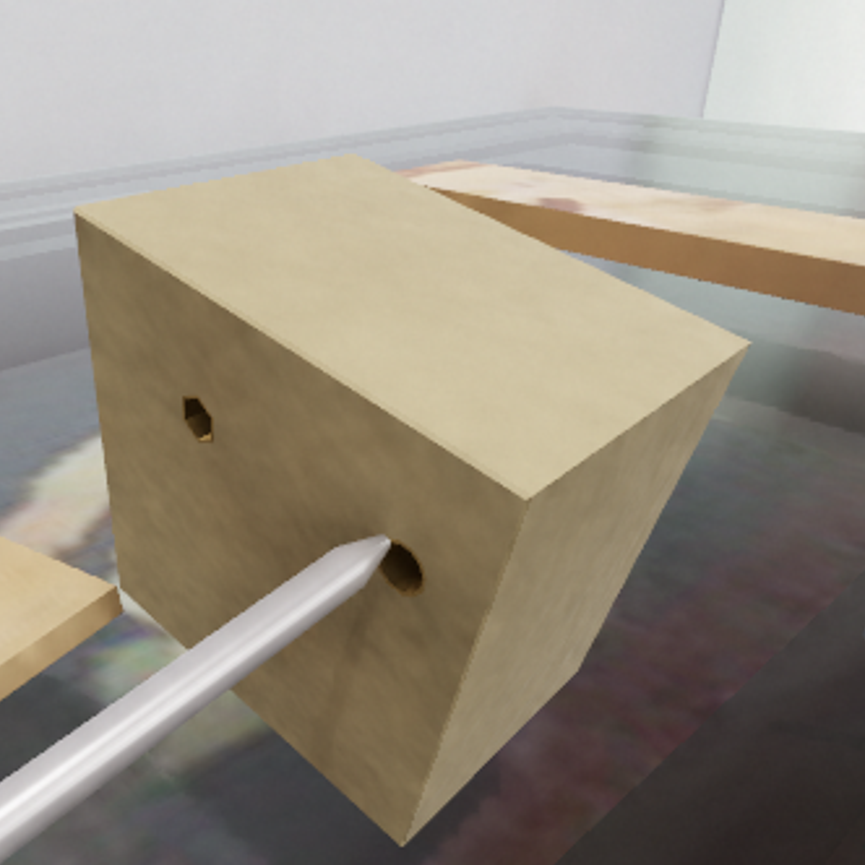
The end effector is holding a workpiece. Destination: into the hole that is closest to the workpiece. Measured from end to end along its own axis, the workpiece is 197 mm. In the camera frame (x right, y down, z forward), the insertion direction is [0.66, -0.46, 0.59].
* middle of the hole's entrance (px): x=400, y=568
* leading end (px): x=384, y=541
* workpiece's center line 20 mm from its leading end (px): x=246, y=641
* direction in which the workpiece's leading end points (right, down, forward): [0.66, -0.52, 0.55]
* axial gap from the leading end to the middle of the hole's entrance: 0.9 mm
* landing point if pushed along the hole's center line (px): x=389, y=538
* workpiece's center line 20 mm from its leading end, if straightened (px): x=244, y=630
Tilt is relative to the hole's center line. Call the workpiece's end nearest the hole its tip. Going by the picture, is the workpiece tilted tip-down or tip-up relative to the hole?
tip-up
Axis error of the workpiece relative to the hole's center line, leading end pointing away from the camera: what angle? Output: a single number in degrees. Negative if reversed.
-3
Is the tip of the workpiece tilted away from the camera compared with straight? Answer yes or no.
no
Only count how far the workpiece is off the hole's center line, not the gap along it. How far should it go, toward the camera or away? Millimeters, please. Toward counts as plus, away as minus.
-1.4 mm
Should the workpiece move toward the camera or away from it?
away
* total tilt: 4°
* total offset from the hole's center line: 3.7 mm
